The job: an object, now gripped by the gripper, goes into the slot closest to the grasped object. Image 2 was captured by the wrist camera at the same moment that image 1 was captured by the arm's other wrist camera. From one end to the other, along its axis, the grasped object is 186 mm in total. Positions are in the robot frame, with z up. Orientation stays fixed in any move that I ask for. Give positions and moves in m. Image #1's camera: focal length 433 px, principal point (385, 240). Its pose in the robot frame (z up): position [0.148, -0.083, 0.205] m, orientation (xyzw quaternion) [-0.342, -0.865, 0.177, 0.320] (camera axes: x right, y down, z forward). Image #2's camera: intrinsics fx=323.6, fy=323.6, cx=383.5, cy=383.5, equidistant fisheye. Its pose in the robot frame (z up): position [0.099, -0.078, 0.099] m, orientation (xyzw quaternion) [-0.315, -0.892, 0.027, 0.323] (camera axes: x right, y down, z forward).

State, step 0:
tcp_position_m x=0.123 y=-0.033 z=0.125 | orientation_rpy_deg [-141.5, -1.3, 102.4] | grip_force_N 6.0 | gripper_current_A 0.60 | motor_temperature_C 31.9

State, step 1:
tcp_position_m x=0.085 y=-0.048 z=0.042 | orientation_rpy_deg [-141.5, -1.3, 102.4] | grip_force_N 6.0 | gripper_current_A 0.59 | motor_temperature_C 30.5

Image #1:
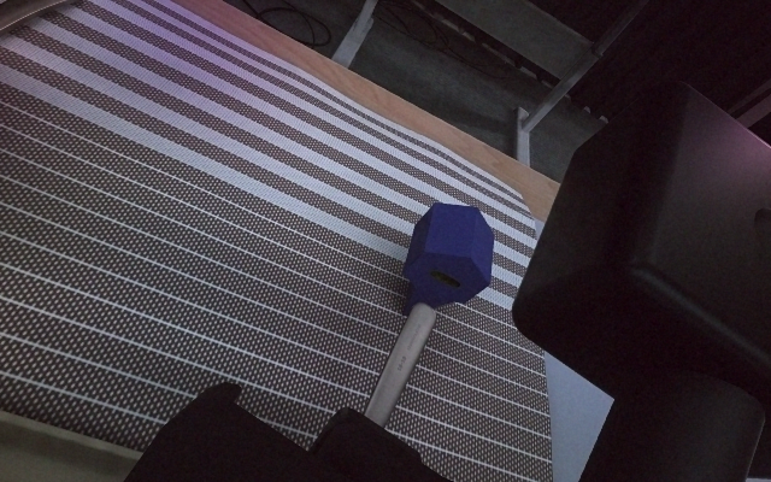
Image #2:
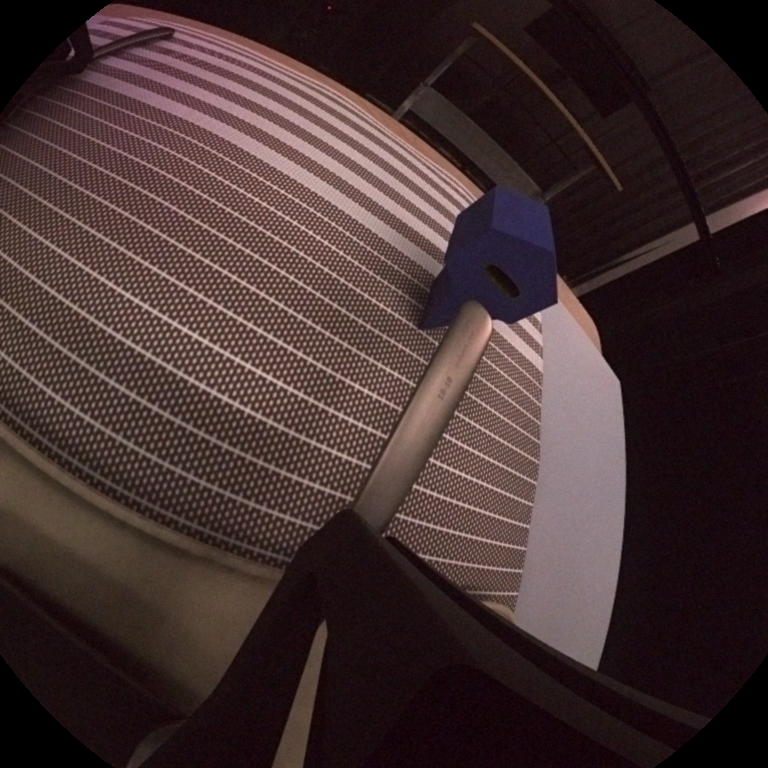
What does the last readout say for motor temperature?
30.5 C
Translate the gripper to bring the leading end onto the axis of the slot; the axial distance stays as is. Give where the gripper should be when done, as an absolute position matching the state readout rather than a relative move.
x=0.083 y=-0.043 z=0.044
